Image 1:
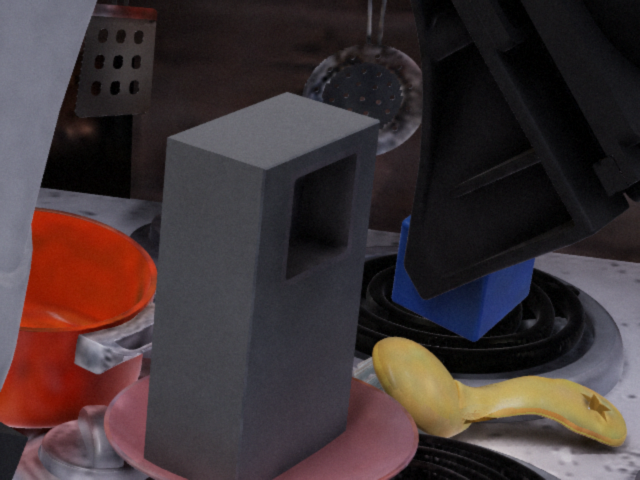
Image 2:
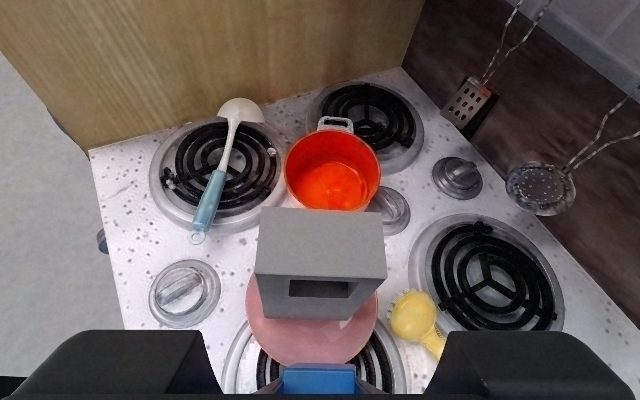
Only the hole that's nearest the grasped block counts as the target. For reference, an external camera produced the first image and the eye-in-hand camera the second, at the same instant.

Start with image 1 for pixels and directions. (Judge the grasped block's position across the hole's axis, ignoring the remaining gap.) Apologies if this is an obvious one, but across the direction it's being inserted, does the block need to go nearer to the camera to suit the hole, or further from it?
further
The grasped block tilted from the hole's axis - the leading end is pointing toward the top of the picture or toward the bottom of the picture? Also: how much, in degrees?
7° up
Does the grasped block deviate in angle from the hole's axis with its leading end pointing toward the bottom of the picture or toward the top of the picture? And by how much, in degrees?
7° up
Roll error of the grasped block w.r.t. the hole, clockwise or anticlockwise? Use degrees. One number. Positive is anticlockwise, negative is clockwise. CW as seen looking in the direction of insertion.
12
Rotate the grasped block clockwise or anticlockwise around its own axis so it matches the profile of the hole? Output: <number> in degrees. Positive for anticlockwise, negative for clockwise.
-12
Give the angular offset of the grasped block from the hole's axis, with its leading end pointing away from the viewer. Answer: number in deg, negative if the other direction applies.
-4
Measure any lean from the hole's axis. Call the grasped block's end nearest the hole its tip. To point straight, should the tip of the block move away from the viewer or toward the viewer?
away
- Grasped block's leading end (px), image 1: (423, 238)
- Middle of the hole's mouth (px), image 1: (321, 216)
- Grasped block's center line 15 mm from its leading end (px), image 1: (467, 259)
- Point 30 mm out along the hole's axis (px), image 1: (407, 244)
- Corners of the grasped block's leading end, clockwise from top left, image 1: (400, 220), (458, 174), (445, 254), (388, 301)
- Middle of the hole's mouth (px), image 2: (321, 289)
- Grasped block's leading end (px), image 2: (321, 365)
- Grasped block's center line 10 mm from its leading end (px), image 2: (321, 391)
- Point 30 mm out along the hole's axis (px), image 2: (321, 354)
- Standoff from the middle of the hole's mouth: 35 mm
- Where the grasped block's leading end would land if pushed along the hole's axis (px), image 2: (322, 287)
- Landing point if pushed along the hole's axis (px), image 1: (322, 204)
